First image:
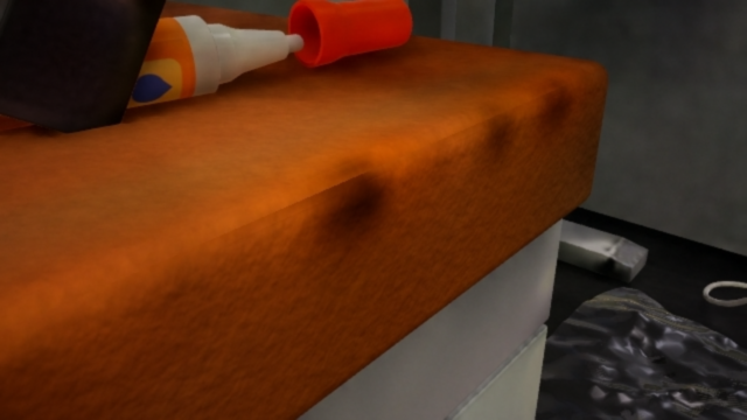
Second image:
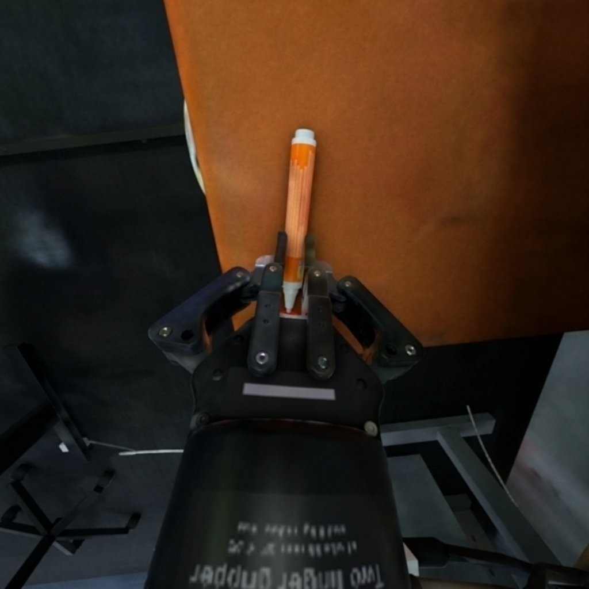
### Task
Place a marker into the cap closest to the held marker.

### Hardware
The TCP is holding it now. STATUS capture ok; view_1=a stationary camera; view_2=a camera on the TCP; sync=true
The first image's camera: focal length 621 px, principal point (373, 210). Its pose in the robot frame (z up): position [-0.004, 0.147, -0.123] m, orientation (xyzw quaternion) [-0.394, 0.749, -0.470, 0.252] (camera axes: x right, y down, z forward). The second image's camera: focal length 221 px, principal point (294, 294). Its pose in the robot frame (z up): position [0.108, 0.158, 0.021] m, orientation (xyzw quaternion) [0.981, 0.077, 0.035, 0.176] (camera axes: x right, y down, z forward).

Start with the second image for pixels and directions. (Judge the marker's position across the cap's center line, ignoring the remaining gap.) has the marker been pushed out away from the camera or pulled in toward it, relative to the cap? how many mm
pushed out away from the camera, 2 mm
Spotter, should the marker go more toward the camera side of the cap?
Yes
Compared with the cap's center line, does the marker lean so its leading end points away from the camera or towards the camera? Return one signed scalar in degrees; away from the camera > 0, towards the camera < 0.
0
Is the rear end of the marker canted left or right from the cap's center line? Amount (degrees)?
0°
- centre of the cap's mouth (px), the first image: (305, 34)
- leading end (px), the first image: (301, 42)
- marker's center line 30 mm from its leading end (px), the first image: (173, 60)
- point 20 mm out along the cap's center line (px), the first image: (223, 45)
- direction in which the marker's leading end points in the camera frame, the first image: [0.78, -0.27, 0.56]
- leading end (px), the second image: (288, 312)
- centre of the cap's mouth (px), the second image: (288, 314)
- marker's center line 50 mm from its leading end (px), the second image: (293, 253)
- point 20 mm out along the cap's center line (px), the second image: (290, 292)
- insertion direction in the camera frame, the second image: [-0.10, 0.93, 0.34]
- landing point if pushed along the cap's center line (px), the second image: (288, 313)
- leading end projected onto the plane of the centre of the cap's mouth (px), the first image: (305, 41)
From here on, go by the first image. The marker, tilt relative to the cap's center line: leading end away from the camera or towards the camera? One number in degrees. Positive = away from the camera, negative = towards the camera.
1
